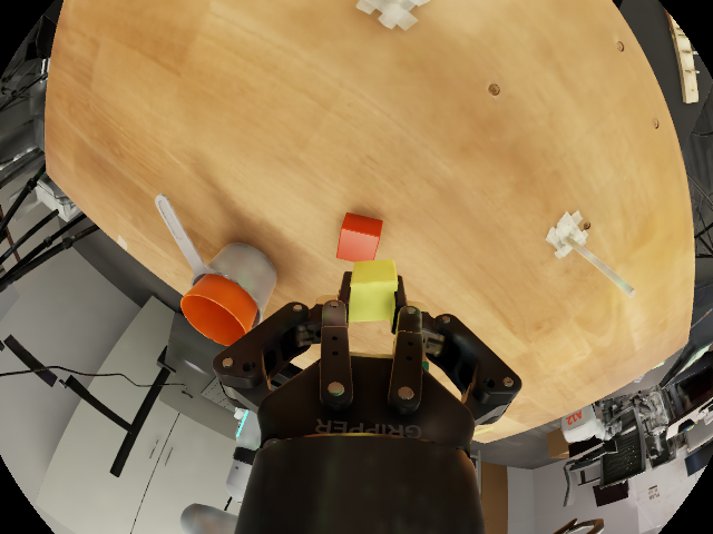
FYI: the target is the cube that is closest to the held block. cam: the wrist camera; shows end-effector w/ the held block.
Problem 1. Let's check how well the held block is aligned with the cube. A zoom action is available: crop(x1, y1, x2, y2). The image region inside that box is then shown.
crop(290, 180, 430, 320)
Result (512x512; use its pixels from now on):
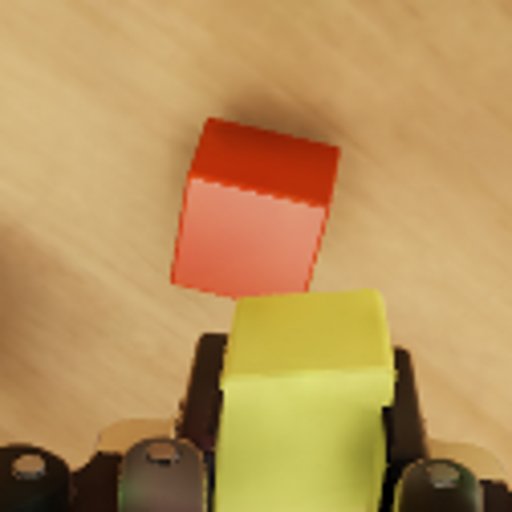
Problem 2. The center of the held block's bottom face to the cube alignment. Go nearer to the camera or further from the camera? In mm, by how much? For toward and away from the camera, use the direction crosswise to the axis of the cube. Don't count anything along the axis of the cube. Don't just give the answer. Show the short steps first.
Leading end at [301, 357], cube at [245, 248]
Gap along the axis ≈ 37.9 mm
Pushed straight on, it lands at [320, 247]
Its miss has a component of 17.2 px nearer to the camera
Scale that way ≈ 3.57 px/mm
Offset = 17.2 / 3.57 = 4.8 mm
So: further, 4.8 mm
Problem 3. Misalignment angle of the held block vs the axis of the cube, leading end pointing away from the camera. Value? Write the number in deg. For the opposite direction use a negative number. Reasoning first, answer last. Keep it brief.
If it were straight, the held block would be seen about 42° from end-on
It's seen about 26° from end-on
Its rear end leans 42 - 26 = 16° nearer to the camera, so its leading end points further from the camera
So: 16
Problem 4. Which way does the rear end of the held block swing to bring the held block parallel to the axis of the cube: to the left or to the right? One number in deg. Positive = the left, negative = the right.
3
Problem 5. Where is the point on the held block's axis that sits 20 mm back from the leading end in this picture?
[299, 406]
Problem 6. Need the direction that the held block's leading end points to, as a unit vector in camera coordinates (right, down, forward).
[0.06, -0.40, 0.91]
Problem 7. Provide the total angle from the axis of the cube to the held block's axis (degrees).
16°
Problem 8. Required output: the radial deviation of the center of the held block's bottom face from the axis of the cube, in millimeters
17.2 mm
